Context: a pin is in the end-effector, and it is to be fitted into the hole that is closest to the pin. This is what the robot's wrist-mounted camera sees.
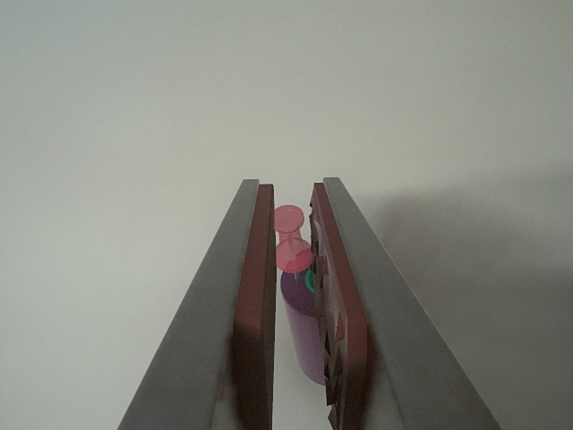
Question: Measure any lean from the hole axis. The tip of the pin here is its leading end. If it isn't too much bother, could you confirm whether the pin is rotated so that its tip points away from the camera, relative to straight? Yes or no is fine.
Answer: Yes
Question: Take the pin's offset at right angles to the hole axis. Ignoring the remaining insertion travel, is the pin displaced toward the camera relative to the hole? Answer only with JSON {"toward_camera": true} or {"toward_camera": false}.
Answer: {"toward_camera": true}
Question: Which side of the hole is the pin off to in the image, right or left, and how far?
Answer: Left, 7.4 mm
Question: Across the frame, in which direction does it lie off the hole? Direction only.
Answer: left
